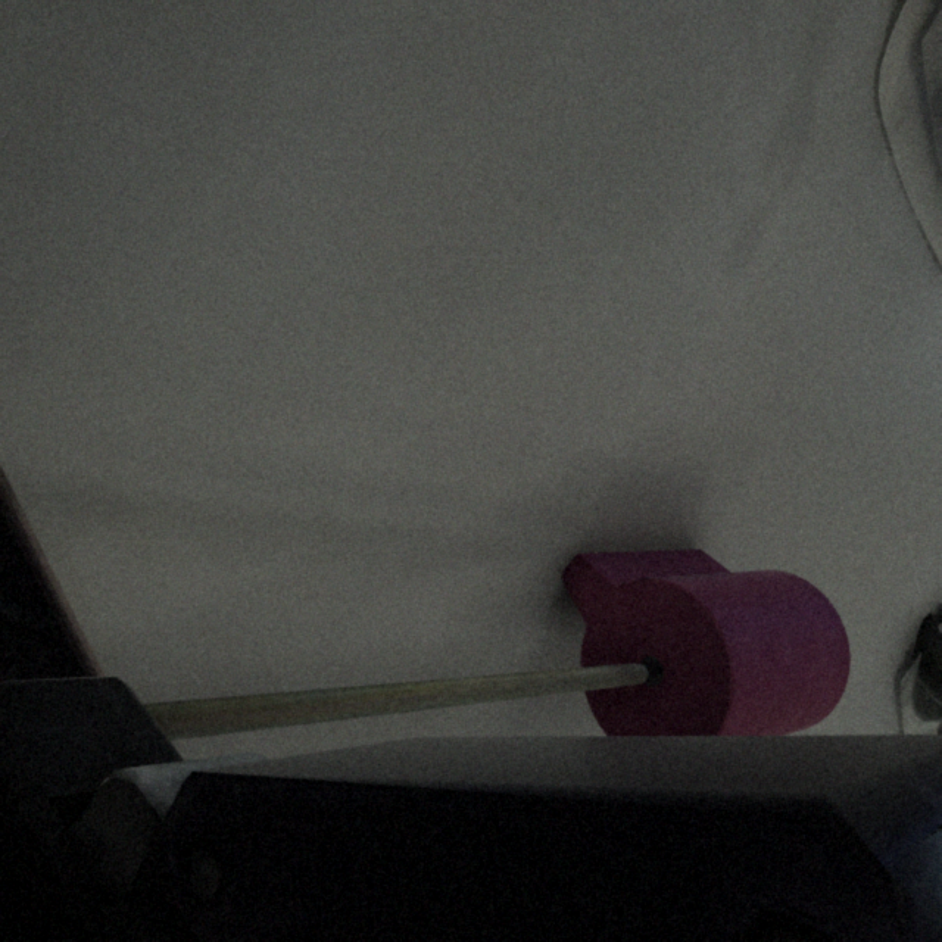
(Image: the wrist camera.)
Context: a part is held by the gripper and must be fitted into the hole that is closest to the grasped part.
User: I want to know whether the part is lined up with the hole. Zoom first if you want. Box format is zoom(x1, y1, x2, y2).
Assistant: zoom(570, 610, 720, 760)
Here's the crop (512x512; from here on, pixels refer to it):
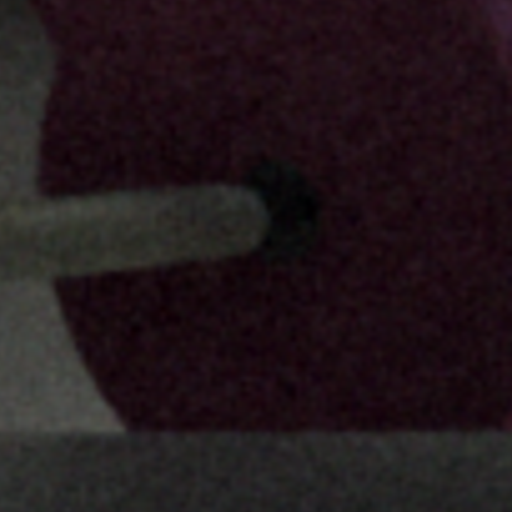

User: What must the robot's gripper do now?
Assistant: Tilt the part's tail end 2 degrees toward the bottom of the picture and 5 degrees away from the viewer, pivoting on its leading end. Move the part 1.8 mm toward the viewer. Then push it straight in.

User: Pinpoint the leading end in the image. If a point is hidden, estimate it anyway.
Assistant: (248, 217)

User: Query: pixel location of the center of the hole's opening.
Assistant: (277, 211)

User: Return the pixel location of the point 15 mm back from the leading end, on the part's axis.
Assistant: (115, 231)

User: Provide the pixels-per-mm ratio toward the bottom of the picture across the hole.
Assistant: 15.9

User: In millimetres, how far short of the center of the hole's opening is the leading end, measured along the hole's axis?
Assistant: 0.8 mm

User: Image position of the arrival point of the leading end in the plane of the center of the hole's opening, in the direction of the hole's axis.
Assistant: (255, 216)

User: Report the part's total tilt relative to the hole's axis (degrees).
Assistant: 5 degrees
